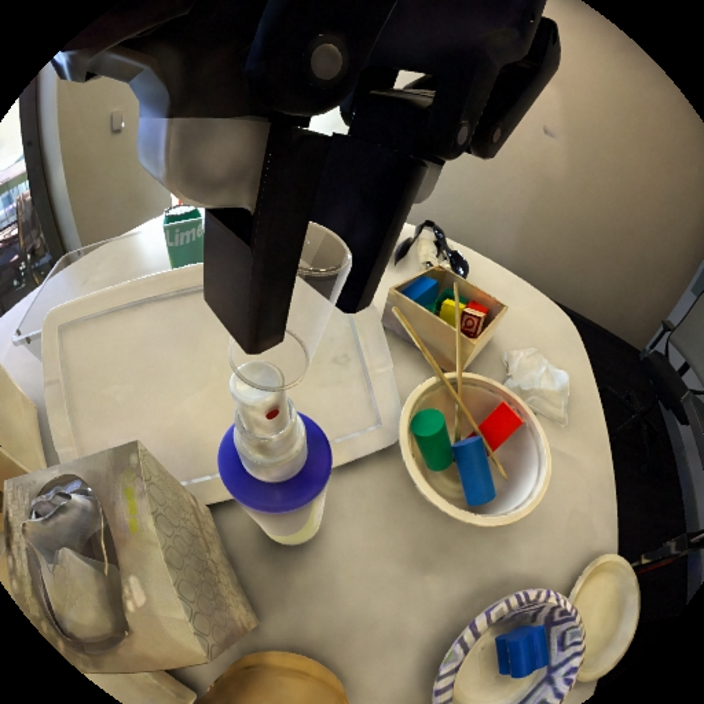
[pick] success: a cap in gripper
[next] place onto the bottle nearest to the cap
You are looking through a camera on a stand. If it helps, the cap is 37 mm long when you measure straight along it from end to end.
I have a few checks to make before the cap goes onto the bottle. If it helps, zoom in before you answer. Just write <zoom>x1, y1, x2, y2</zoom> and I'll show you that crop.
<zoom>180, 290, 320, 430</zoom>
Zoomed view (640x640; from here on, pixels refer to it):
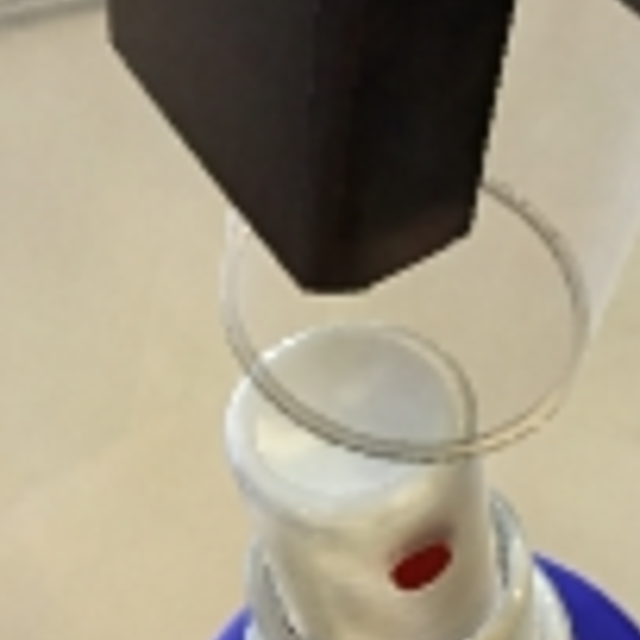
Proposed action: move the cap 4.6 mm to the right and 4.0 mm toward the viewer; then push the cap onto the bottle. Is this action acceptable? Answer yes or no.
No. That move goes the wrong way. Tilt the cap's upper end 12° to the left and 8° away from the viewer, pivoting on its bottom. Move the cap 4.6 mm to the left and 4.0 mm toward the viewer. Then guide it straight on.
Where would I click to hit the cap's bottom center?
[407, 298]
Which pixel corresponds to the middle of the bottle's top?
[348, 411]
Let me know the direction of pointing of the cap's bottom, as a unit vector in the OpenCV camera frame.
[-0.37, 0.60, 0.71]
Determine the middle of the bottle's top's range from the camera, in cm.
8.3 cm
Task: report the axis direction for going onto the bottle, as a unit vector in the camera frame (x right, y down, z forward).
[-0.13, 0.69, 0.71]
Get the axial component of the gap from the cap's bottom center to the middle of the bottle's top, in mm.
5.0
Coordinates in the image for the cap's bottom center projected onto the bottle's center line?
[338, 358]
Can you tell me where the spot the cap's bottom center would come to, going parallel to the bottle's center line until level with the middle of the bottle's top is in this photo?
[413, 352]
